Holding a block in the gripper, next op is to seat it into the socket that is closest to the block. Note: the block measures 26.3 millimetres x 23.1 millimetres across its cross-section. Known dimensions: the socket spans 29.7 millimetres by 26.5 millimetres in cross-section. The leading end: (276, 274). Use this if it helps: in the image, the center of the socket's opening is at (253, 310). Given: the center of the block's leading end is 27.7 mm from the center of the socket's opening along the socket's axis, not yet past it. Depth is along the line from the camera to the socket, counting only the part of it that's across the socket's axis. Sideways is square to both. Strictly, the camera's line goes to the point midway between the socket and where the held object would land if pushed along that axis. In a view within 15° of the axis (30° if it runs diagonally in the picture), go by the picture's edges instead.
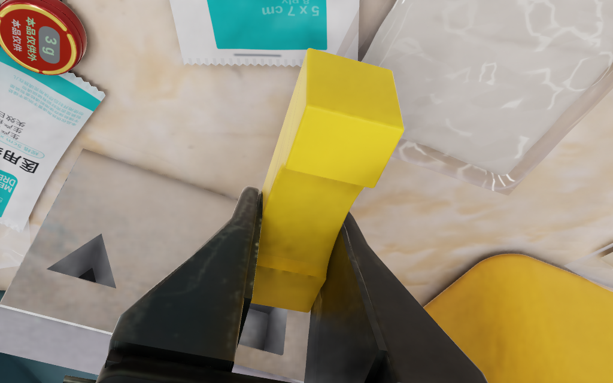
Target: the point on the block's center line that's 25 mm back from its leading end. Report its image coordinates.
(296, 226)
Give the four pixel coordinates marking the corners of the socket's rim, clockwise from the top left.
(226, 267), (289, 286), (283, 355), (212, 337)
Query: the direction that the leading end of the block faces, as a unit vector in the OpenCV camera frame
[-0.28, 0.69, 0.66]
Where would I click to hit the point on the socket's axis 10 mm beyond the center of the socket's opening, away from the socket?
(263, 296)
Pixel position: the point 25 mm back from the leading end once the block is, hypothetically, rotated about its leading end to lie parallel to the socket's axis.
(306, 232)
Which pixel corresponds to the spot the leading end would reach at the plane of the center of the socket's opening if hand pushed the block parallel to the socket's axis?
(248, 313)
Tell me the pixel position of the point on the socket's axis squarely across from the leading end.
(282, 271)
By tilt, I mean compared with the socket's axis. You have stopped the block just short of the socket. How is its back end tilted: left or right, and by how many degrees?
Left, 8°
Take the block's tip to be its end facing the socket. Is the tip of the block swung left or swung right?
It's swung right.
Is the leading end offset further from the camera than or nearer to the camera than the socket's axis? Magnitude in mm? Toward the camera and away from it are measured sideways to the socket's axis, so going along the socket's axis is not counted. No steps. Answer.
Nearer, 3 mm
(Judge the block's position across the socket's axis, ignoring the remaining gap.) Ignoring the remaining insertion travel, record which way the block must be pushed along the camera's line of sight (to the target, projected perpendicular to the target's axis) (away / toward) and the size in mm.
Away, 3 mm
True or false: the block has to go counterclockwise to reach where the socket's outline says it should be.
False.
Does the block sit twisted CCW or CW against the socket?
It sits twisted 2° CCW.
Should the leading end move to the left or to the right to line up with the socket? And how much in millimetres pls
Right, 1 mm
